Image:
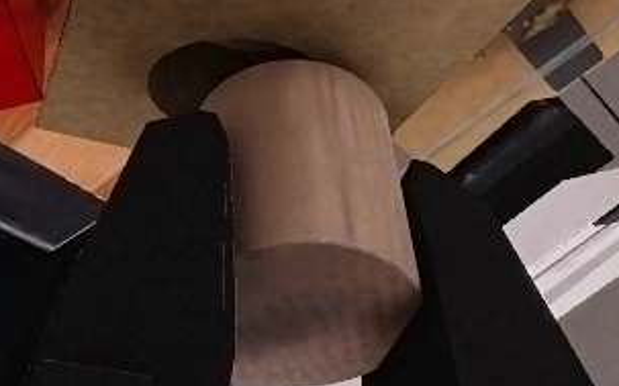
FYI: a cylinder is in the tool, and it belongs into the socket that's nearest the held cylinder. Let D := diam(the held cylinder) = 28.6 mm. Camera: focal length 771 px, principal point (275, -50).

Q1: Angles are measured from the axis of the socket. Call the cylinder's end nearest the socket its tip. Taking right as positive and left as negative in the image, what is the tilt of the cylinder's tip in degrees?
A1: -3.0°
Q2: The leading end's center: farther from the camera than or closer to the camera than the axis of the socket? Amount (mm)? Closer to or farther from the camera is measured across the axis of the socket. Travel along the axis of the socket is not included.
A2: closer, 1 mm
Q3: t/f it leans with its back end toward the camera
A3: true
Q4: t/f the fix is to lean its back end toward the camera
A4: false
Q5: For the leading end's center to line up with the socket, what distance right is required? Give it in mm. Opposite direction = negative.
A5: -8
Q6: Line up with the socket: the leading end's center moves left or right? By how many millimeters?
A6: left, 8 mm
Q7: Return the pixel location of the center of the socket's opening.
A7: (242, 93)
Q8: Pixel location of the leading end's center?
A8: (291, 132)
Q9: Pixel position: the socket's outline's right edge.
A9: (337, 99)
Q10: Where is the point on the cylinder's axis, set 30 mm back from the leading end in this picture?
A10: (300, 321)
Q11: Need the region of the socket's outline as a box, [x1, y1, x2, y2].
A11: [146, 38, 337, 140]
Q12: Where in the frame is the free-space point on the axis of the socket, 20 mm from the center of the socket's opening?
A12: (231, 220)
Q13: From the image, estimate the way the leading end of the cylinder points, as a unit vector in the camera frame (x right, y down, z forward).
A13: [-0.02, -0.53, 0.85]
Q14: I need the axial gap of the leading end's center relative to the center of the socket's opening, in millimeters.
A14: 6 mm
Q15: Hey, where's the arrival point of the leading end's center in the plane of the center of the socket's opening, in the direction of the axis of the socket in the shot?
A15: (292, 94)
